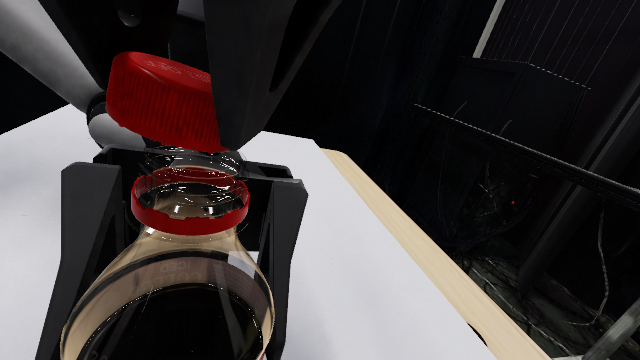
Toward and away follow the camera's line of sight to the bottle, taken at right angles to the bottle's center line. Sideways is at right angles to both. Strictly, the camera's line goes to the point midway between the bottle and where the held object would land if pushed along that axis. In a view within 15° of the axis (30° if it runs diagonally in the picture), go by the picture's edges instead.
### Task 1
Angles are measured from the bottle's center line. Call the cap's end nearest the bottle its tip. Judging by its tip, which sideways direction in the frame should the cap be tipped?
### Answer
Right
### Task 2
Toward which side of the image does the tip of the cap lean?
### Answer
Left
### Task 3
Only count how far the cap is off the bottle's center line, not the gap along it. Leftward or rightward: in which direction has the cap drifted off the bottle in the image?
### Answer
Leftward
